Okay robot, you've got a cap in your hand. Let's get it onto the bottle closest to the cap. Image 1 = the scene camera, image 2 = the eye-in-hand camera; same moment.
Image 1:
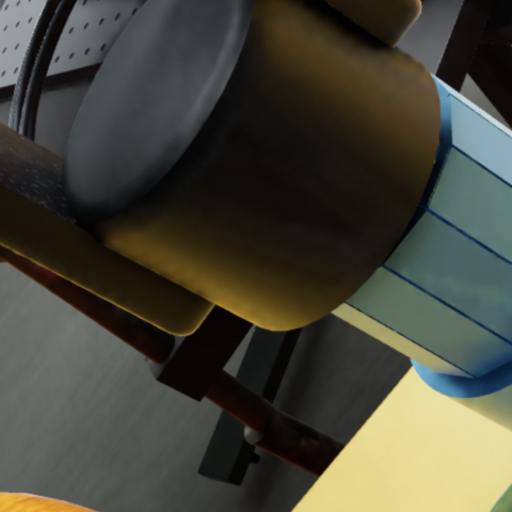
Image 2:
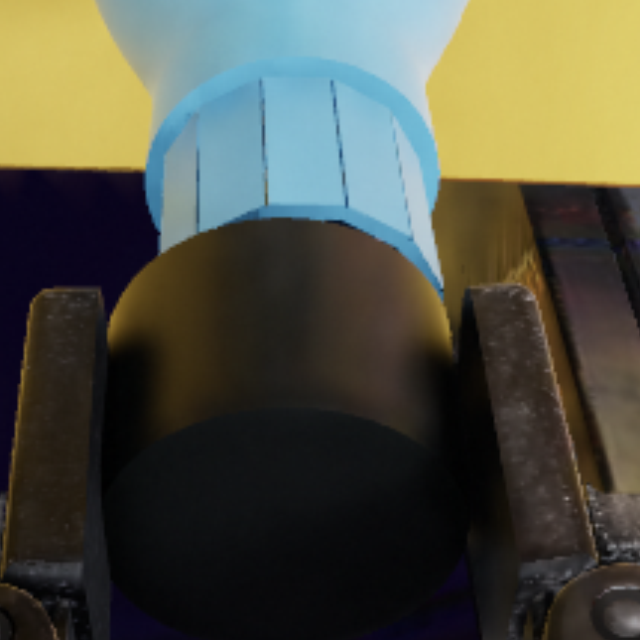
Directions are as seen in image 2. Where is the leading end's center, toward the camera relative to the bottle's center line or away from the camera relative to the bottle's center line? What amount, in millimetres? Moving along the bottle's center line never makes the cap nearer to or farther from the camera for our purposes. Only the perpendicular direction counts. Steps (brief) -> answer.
Image 2: leading end at (278, 353), bottle at (300, 319)
Image 1: leading end at (332, 188), bottle at (359, 178)
Let g be the gap along the axis, d the offset away from image 2's camera, and s the offset to the right in image 2
s ≈ -2.6 mm
In image 2 it looks 3.6 mm out along the axis: 0.65 g + 0.76 d + 0.01 s = 3.6
In image 1 it looks 2.1 mm out along the axis: 0.85 g - 0.52 d - 0.05 s = 2.1
Solving: g = 3.4 mm, d = 1.8 mm
Final answer: 1.8 mm away

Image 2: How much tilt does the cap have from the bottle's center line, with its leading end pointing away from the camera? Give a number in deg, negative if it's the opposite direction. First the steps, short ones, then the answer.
Leading end at (278, 353)
20 mm back along its center line: (284, 489)
If it were straight, that would be at (285, 489)
The difference has a component of 0.2 px away from the camera
At about 6.82 px/mm, that's 0.2 / 6.82 = 0.0 mm
Its back end leans asin(0.0 / 20) = 0° that way
Final answer: 0

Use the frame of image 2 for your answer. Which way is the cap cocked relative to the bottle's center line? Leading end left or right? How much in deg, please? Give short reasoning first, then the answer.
Leading end at (278, 353)
20 mm back along its center line: (284, 489)
If it were straight, that would be at (285, 489)
The difference has a component of 1.5 px left
At about 10.13 px/mm, that's 1.5 / 10.13 = 0.1 mm
Its back end leans asin(0.1 / 20) = 0° that way
Final answer: 0°

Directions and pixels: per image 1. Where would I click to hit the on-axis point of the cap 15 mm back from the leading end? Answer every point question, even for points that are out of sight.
(237, 130)

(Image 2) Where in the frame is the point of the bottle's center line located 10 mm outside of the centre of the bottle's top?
(304, 381)

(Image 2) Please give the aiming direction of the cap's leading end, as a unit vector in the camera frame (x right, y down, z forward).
[-0.08, -0.62, 0.78]

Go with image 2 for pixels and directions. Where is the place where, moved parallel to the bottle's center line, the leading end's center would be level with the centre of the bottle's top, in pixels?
(277, 332)

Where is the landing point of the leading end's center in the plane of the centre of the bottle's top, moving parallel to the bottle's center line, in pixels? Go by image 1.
(352, 201)
